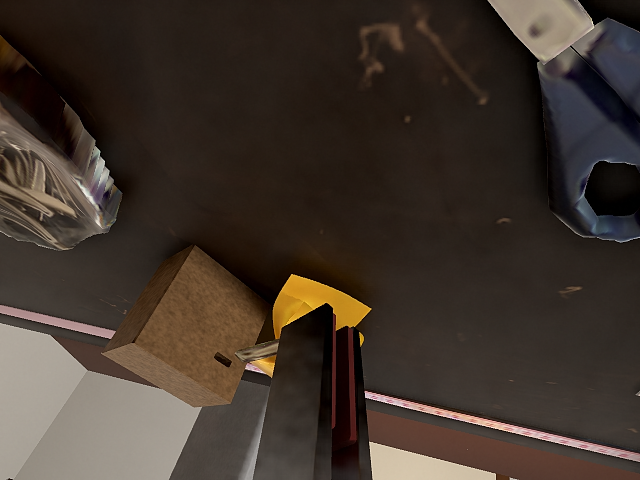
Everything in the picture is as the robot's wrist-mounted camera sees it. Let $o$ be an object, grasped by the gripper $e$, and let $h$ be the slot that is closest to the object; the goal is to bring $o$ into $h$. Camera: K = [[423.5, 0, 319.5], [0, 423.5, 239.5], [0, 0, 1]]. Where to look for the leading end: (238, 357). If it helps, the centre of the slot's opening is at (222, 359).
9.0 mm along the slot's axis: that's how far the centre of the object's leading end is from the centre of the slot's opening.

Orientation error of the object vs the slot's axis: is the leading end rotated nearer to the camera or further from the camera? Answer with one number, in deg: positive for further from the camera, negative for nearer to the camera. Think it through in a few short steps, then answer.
If it were straight, the object would be seen about 36° from end-on
It's seen about 37° from end-on
Its rear end leans 37 - 36 = 1° further from the camera, so its leading end points nearer to the camera
Final answer: -1
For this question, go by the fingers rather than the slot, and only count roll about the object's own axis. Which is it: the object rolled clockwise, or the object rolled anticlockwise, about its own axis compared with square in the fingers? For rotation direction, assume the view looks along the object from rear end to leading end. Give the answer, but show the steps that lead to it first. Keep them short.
Across its leading end, its midline runs from (233, 352) to (242, 362)
Square in the fingers, that would run from (232, 353) to (243, 360)
So it's rolled about 12° clockwise
Final answer: clockwise
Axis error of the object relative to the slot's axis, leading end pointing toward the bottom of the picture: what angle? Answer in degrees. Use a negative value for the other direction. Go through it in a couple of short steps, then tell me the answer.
Leading end at (238, 357)
20 mm back along its center line: (267, 350)
If it were straight, that would be at (267, 350)
The difference has a component of 0.5 px toward the top of the picture
At about 2.52 px/mm, that's 0.5 / 2.52 = 0.2 mm
Its rear end leans asin(0.2 / 20) = 1° that way, so its leading end points toward the bottom of the picture
Final answer: 1
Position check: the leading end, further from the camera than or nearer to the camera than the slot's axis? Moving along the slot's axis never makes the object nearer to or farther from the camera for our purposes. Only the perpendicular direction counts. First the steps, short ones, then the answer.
Leading end at (238, 357), slot at (222, 359)
Gap along the axis ≈ 9.0 mm
Pushed straight in, it lands at (226, 359)
Its miss has a component of 3.2 px further from the camera
Scale that way ≈ 1.91 px/mm
Offset = 3.2 / 1.91 = 1.7 mm
Final answer: further
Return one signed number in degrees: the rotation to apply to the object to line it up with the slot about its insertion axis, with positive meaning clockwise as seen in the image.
-12
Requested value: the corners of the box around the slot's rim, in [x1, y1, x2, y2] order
[214, 352, 231, 367]
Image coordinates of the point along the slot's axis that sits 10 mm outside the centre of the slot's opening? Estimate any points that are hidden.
(236, 356)
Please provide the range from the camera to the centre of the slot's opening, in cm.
20.2 cm
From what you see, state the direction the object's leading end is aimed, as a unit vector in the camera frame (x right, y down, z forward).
[-0.72, 0.31, 0.61]
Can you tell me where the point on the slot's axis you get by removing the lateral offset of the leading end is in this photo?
(234, 357)
